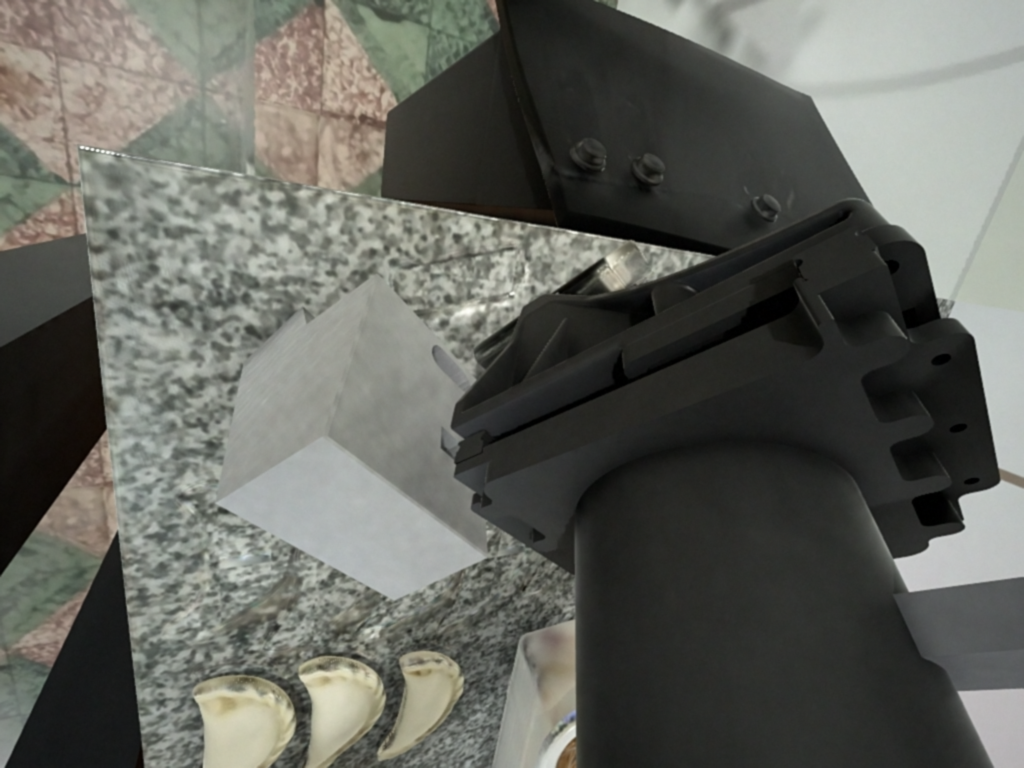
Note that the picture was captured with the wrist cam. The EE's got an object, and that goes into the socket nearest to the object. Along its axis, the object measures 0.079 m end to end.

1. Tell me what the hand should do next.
Swing the object's back end 3° down in the image and 6° away from the camera, pivoting on its leading end. Move the object 7.5 mm up in the image and 6.5 mm towards the camera. Then slide it straight in.
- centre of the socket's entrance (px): x=452, y=369
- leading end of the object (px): x=489, y=367
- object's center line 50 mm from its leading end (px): x=583, y=304
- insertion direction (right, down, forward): [-0.83, 0.48, 0.28]
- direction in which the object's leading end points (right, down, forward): [-0.78, 0.49, 0.38]
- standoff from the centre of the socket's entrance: 13.1 mm
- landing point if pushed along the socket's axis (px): x=465, y=381
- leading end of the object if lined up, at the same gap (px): x=476, y=355
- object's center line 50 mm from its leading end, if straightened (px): x=587, y=308
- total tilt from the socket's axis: 7°
